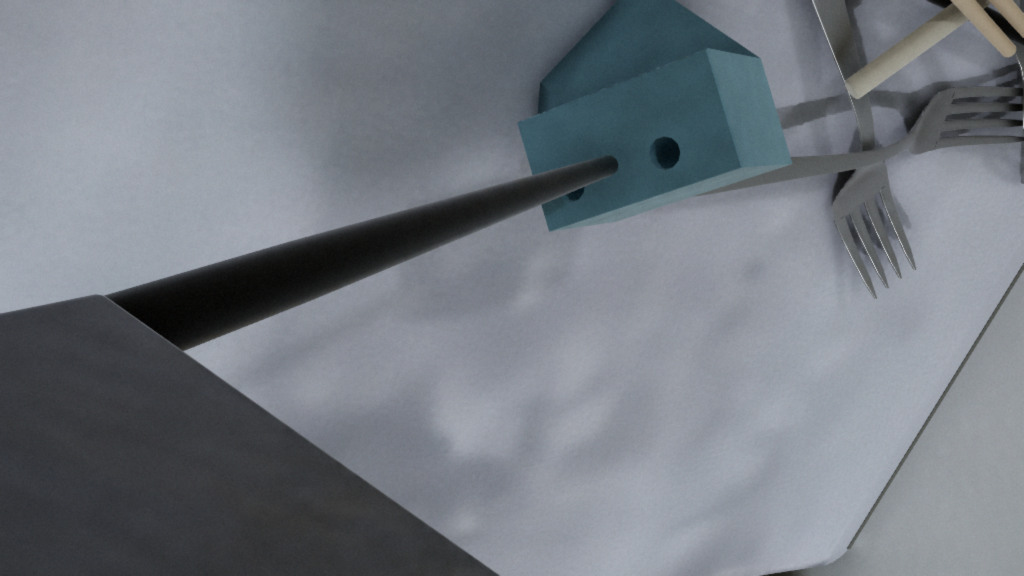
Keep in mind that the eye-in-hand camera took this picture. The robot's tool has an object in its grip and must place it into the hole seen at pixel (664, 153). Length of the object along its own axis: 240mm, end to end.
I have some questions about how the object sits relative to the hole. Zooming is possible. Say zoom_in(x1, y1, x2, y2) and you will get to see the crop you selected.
zoom_in(540, 70, 740, 270)
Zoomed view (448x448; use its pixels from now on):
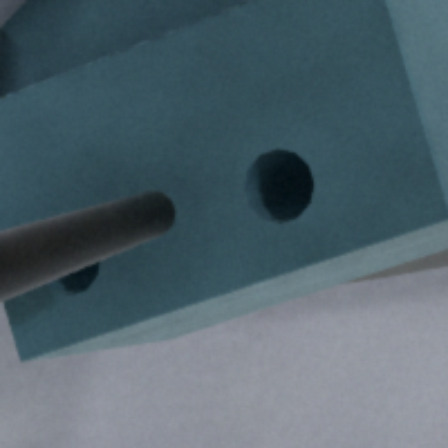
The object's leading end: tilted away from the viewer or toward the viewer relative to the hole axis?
Away
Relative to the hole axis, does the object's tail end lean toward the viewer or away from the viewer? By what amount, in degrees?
9° toward
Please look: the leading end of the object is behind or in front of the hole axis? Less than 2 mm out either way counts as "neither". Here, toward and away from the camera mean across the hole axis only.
Behind
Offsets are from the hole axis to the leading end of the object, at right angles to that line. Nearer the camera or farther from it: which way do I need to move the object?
Nearer the camera.
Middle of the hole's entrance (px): [278, 186]
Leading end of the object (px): [155, 213]
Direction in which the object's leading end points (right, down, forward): [0.32, -0.18, 0.93]
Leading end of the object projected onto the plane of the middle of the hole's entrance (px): [198, 210]
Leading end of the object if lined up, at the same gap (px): [237, 187]
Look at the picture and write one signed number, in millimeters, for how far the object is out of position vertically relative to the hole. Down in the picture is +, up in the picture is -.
+2.1 mm
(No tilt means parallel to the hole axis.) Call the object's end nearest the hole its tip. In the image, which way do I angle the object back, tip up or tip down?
Tip down
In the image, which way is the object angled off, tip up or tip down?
Tip up
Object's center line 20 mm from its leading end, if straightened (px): [66, 217]
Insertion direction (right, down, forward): [0.47, -0.11, 0.87]
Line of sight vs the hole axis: 21°
